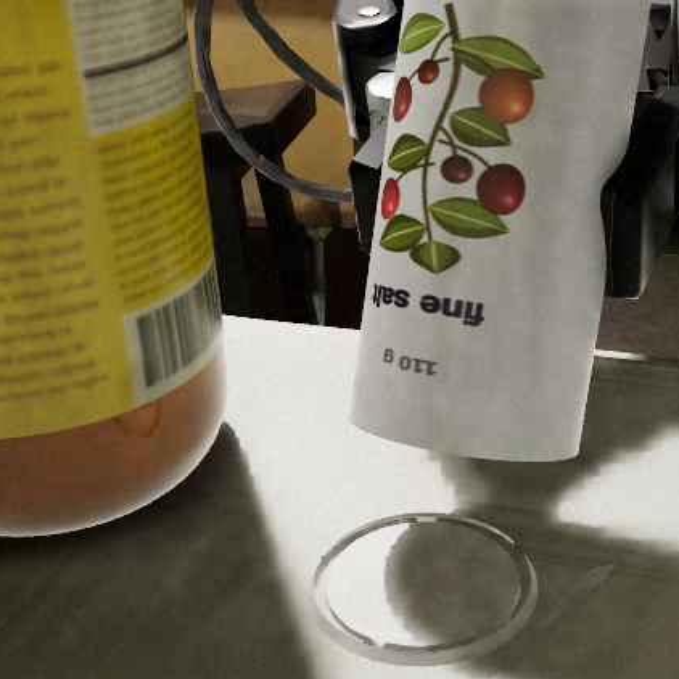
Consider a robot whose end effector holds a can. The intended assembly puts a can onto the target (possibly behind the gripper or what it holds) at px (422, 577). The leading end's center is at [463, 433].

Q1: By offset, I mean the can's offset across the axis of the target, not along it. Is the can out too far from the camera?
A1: Yes
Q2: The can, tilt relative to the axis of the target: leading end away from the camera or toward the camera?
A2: Toward
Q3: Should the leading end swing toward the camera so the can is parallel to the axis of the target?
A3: No
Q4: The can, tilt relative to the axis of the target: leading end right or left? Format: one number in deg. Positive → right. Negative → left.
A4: -9
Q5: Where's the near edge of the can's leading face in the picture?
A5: [474, 457]
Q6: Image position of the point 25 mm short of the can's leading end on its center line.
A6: [484, 291]
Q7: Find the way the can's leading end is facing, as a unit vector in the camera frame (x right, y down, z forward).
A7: [-0.14, 0.98, 0.14]
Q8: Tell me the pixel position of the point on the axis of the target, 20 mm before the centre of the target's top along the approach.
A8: [419, 482]
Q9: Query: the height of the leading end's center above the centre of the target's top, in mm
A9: 21.7
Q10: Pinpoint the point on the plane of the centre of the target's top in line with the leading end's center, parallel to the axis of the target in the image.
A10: [464, 533]
